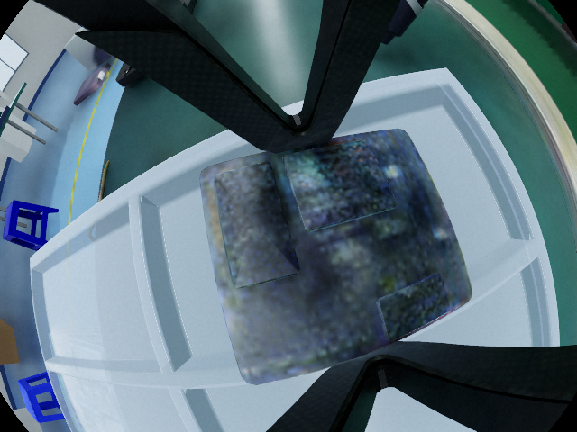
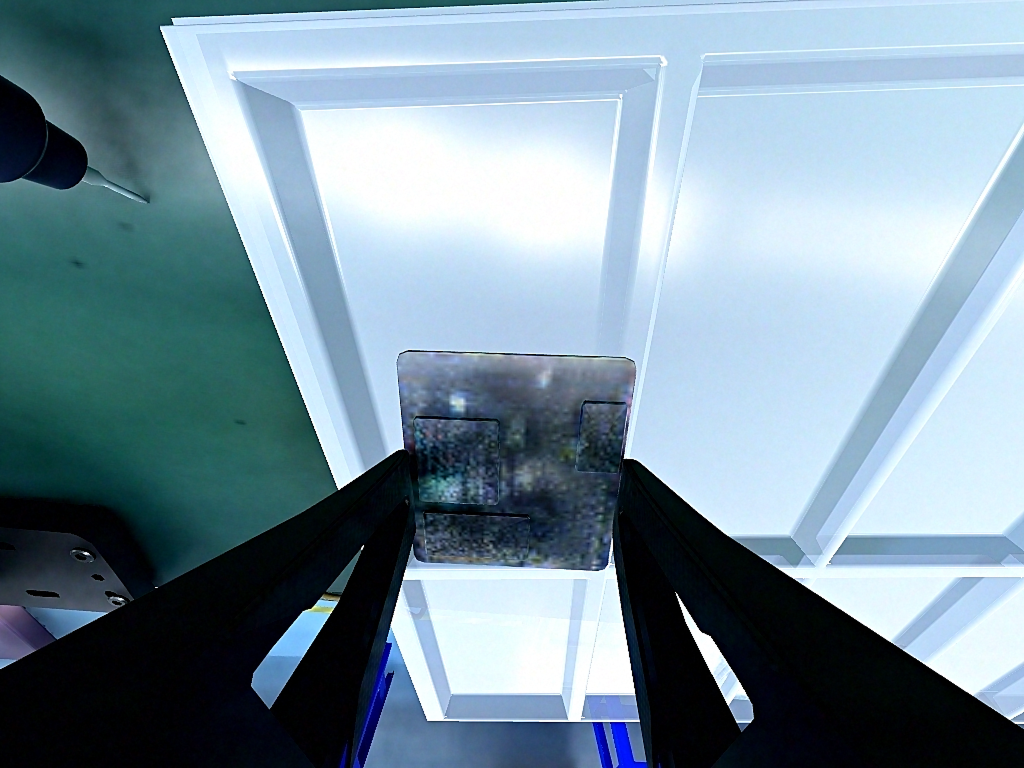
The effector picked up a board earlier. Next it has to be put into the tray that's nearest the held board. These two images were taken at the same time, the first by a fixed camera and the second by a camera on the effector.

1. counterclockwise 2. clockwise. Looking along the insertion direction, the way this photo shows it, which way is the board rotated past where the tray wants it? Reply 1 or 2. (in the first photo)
2
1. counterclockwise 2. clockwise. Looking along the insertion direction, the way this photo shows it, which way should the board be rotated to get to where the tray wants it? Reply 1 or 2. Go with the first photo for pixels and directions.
1
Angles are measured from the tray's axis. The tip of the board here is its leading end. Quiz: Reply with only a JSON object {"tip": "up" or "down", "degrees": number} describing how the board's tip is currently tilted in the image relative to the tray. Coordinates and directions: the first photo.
{"tip": "down", "degrees": 5}
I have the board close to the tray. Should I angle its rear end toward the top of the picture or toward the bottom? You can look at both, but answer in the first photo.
Bottom
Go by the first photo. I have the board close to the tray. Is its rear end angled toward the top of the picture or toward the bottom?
Top
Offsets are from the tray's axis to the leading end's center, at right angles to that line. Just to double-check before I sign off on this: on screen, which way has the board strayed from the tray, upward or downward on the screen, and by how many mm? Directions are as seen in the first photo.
Downward, 12 mm
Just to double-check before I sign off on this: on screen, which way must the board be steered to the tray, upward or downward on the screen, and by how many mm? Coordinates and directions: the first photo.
Upward, 12 mm
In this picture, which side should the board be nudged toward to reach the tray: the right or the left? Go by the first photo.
It should be nudged toward the left.
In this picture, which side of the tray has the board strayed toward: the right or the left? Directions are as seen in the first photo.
It has strayed toward the right.
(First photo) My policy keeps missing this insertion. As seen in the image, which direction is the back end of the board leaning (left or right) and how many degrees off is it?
Right, 10 degrees
